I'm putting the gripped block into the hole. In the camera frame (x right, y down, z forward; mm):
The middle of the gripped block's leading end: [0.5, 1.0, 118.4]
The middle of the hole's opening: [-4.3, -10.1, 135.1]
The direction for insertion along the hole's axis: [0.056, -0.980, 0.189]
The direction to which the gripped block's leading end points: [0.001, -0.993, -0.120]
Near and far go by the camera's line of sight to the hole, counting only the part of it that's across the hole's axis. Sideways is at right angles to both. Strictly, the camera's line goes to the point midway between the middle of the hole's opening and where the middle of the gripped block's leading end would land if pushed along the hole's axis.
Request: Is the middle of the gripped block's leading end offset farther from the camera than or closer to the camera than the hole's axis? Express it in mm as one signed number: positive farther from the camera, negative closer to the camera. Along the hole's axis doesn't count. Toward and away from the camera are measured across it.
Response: -14
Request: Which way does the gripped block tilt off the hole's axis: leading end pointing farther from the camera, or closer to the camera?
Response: closer
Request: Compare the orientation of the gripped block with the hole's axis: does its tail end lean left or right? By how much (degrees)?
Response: right, 3°
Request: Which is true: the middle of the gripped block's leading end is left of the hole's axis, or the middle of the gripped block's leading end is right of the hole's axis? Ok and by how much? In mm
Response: right, 5 mm
